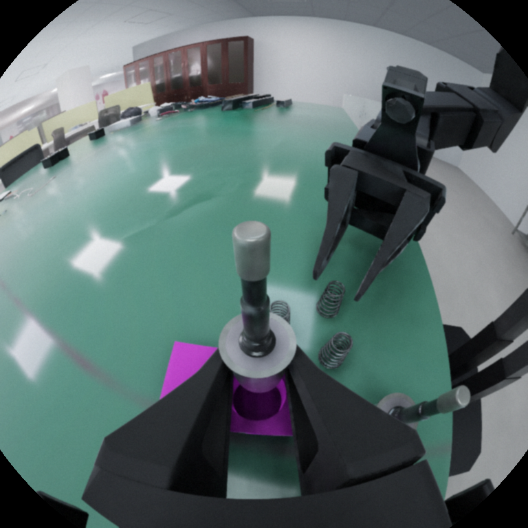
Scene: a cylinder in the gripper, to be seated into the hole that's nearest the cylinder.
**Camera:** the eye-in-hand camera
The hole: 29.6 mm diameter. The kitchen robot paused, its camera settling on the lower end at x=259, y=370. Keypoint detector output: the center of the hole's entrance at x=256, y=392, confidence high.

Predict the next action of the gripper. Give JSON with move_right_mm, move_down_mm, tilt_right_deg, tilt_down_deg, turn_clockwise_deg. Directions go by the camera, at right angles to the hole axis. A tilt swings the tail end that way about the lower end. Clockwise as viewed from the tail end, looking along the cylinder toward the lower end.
{"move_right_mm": -1.2, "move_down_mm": 11.3, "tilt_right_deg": 1, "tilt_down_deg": 5, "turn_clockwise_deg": 0}
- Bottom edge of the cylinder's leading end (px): x=259, y=393
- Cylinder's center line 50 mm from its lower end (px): x=255, y=316
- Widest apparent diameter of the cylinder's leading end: 48 px
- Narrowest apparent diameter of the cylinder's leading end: 43 px
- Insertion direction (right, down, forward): [-0.02, 0.69, 0.72]
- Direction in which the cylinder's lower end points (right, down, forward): [0.01, 0.75, 0.67]
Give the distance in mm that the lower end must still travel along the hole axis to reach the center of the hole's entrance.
Hard to tell when looking along the axis: roughly 0 to 9 mm. A side view would help.
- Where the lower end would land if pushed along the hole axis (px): x=259, y=371
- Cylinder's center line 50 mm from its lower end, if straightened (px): x=258, y=327
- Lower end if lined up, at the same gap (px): x=256, y=391
